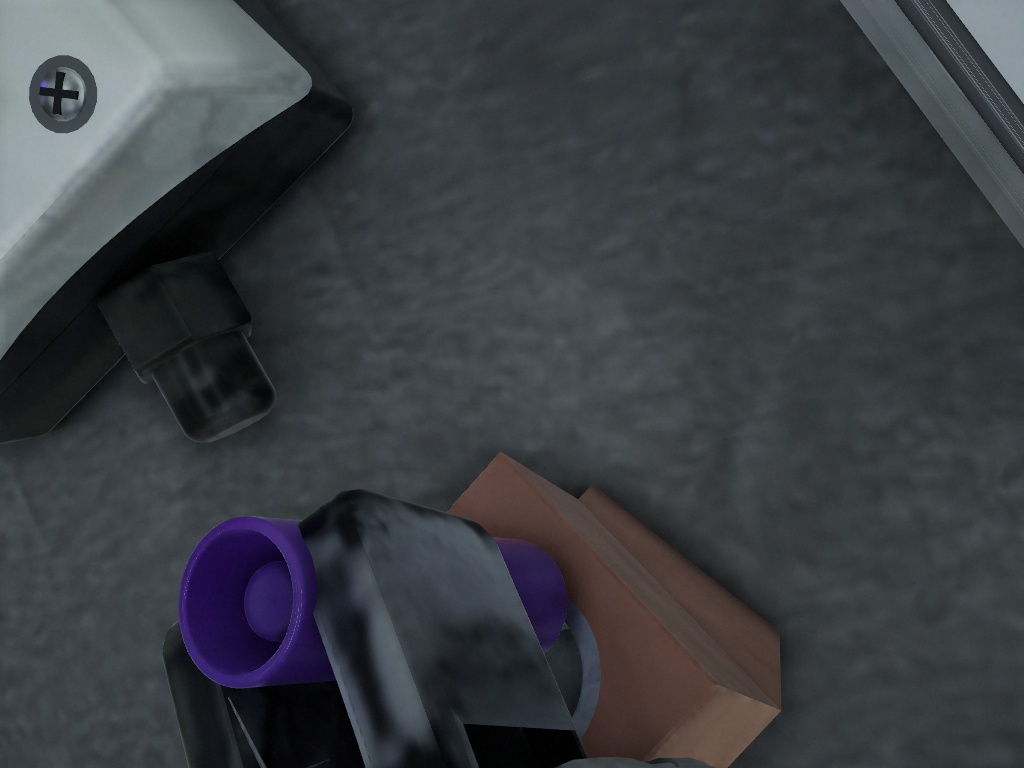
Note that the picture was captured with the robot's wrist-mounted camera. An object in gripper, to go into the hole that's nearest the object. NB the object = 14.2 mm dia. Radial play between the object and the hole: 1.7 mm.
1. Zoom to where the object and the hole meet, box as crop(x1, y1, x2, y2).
crop(130, 218, 680, 768)
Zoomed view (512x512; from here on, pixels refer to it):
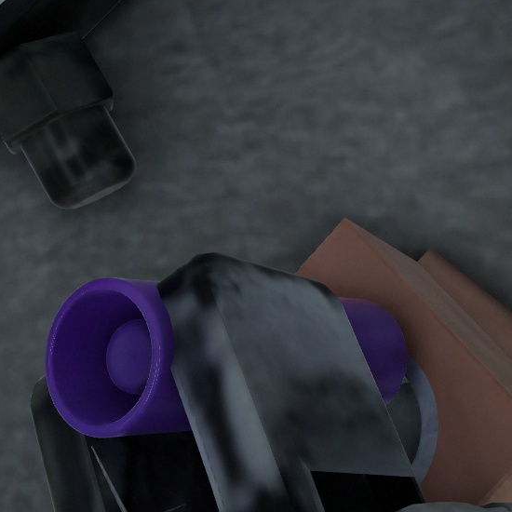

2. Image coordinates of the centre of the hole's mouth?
(356, 428)

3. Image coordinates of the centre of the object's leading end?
(356, 357)

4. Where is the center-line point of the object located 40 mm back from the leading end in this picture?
(135, 356)

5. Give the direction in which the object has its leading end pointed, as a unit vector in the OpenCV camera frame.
[0.50, 0.16, 0.85]

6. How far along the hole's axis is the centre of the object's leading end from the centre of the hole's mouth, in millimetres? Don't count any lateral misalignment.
2.3 mm

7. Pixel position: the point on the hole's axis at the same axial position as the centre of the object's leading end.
(346, 425)

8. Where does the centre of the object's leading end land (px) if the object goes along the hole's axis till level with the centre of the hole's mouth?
(365, 360)

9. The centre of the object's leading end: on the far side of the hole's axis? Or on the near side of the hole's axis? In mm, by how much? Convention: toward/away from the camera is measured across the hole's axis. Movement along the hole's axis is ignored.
far side, 1.7 mm

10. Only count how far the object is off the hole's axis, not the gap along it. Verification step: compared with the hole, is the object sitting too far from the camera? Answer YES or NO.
YES

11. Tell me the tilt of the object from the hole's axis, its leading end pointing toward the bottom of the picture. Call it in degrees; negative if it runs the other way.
-11

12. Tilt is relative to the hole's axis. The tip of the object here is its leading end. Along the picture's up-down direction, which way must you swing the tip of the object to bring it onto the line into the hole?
Downward

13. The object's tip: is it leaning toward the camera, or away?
away

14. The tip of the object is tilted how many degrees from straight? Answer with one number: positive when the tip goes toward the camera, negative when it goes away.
-2°
